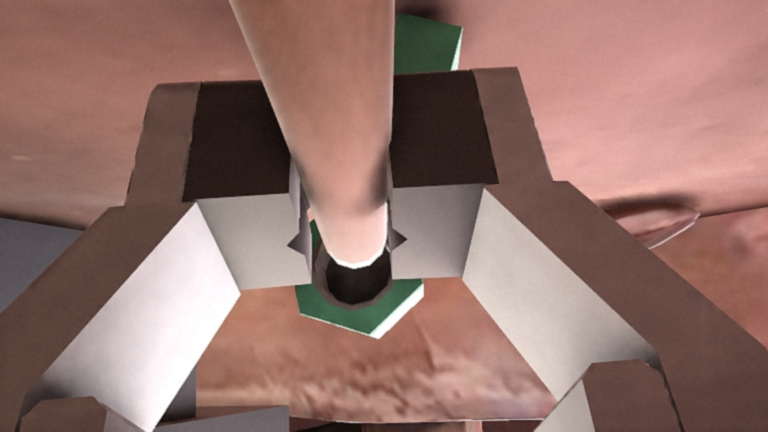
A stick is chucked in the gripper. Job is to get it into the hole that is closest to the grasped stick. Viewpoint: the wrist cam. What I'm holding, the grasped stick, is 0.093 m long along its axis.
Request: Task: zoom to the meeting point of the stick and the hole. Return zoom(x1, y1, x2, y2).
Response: zoom(270, 130, 510, 370)
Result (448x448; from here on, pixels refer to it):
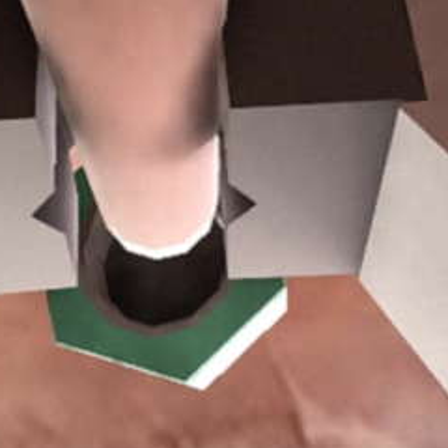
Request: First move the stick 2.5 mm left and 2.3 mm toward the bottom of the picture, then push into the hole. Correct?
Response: Not yet. Swing the stick's tail end 5° left and 5° toward the top of the picture, pivoting on its leading end. Then make that move, and guide it straight in.
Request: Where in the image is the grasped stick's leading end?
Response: [159, 198]
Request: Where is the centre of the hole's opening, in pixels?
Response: [155, 249]
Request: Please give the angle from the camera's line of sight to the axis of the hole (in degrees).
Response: 11°
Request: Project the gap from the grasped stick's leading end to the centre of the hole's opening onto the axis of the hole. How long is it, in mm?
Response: Can't tell exactly when looking along the axis: about 9 to 22 mm. A side view would settle it.
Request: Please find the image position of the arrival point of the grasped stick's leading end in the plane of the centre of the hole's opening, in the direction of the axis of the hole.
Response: [177, 229]
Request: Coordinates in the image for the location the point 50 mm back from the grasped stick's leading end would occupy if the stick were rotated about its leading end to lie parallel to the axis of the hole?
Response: [55, 17]
